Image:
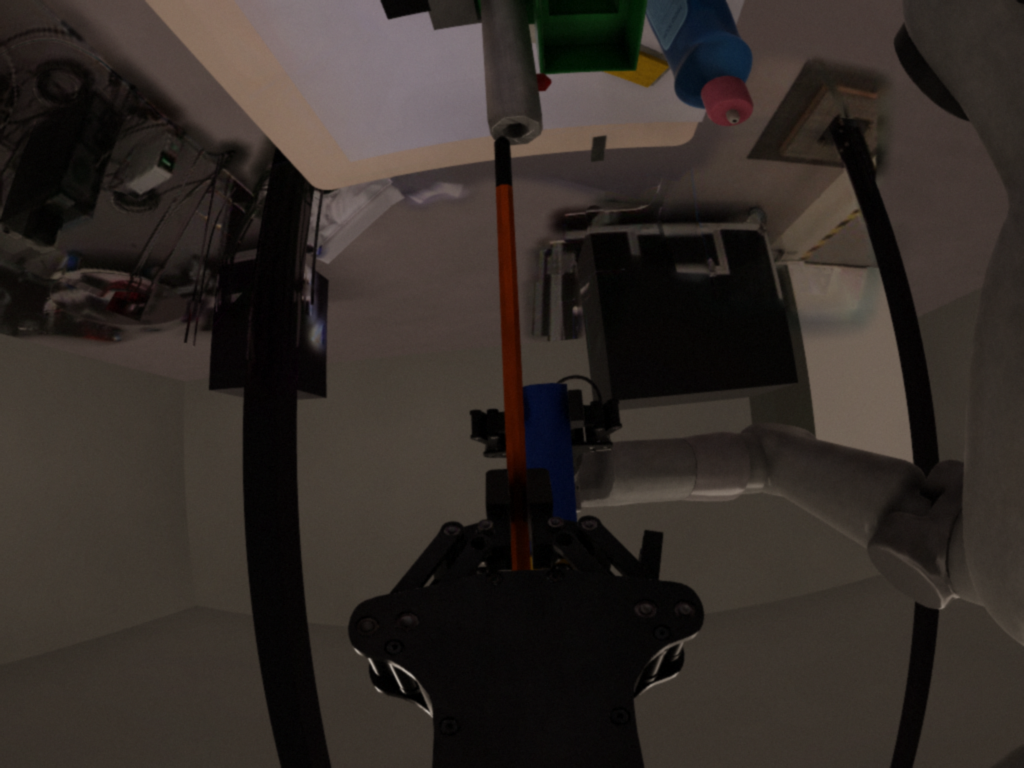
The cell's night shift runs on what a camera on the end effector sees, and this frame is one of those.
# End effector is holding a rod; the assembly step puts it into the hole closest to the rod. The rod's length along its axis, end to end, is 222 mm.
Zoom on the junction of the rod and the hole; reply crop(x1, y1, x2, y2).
crop(460, 90, 560, 190)
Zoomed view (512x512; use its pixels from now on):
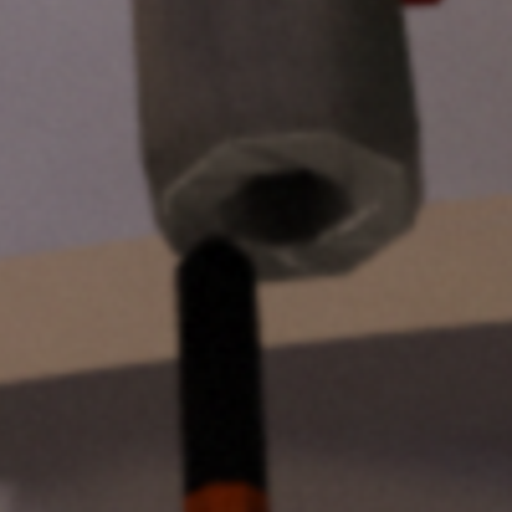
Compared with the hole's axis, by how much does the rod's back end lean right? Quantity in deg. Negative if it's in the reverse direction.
-1
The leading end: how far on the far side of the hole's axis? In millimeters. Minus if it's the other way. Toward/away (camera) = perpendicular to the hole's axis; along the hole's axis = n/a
3
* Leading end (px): (214, 251)
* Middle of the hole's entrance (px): (288, 212)
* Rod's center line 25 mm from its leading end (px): (224, 480)
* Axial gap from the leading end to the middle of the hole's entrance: 1 mm
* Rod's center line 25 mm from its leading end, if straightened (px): (232, 481)
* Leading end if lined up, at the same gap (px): (289, 221)
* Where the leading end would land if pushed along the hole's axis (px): (213, 242)
